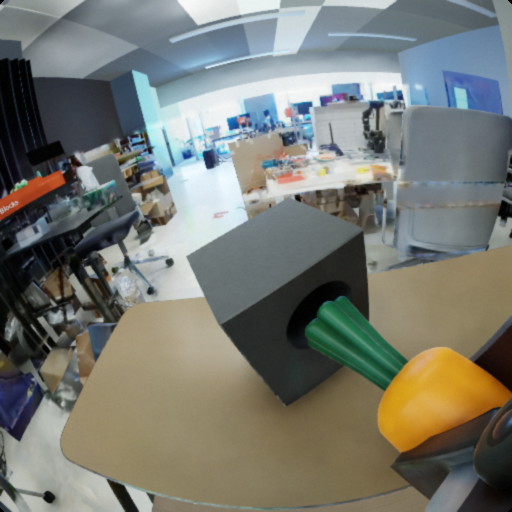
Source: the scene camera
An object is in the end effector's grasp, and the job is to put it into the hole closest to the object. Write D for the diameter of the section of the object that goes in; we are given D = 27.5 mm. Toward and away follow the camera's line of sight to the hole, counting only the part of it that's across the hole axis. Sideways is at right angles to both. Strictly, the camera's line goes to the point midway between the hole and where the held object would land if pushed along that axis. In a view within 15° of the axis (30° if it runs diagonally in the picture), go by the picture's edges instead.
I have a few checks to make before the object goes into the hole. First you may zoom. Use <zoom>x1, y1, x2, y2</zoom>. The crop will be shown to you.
<zoom>242, 230, 512, 500</zoom>
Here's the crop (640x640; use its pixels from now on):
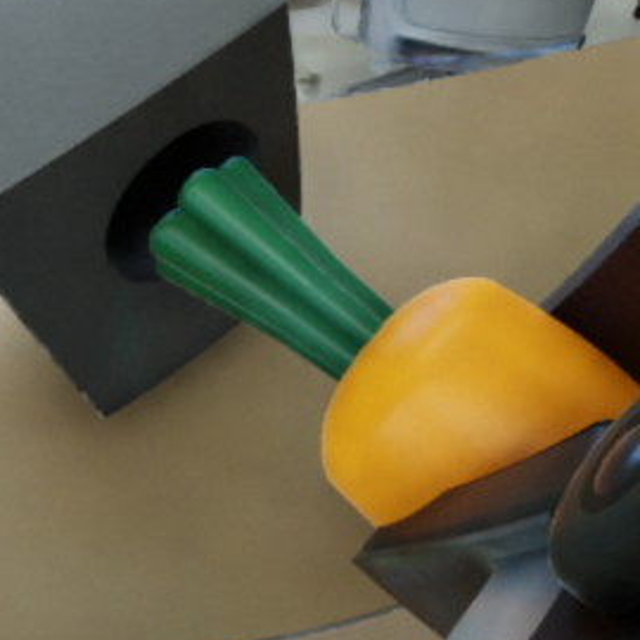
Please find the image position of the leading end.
(194, 211)
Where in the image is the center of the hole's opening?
(190, 207)
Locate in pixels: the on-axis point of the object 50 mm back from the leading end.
(480, 435)
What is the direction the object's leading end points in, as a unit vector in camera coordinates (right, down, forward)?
[-0.53, -0.40, 0.74]
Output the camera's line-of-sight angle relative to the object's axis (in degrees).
64°
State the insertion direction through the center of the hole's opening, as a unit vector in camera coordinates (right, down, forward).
[-0.42, -0.40, 0.81]
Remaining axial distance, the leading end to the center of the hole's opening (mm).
3.2 mm
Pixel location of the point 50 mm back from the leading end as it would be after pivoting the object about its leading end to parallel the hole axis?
(463, 462)
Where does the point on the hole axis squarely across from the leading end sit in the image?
(203, 219)
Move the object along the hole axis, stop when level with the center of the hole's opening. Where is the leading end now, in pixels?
(180, 198)
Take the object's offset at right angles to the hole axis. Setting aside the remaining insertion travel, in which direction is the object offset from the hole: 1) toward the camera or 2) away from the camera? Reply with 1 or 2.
1
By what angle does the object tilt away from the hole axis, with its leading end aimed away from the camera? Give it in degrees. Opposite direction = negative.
-6
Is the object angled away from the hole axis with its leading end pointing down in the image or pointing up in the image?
Down
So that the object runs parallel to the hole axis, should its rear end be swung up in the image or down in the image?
Down
